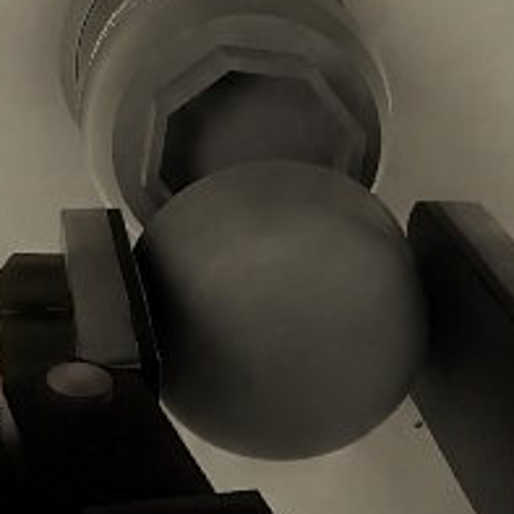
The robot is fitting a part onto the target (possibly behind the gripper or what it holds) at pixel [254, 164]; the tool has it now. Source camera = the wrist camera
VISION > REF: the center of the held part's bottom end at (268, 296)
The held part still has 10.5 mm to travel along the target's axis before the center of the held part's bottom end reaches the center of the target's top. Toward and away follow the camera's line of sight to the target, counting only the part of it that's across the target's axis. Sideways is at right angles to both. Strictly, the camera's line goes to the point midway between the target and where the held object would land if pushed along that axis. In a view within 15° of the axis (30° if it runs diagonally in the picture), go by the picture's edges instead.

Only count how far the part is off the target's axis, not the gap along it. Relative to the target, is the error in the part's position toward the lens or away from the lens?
Away from the lens

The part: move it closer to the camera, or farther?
Closer

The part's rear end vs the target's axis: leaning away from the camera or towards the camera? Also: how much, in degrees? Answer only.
Away, 8 degrees

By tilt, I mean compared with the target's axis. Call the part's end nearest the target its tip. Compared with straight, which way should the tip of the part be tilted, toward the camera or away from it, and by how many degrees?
Away from the camera, 8°

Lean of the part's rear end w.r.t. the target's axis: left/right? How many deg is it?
Right, 1 degree

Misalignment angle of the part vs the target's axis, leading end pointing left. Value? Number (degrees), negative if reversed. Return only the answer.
1

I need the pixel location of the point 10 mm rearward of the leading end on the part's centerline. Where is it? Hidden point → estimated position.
(287, 340)

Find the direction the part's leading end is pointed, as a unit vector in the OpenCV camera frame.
[0.02, -0.32, 0.95]

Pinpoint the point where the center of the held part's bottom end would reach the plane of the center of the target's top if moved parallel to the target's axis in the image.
(256, 265)

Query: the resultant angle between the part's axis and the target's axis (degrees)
8 degrees
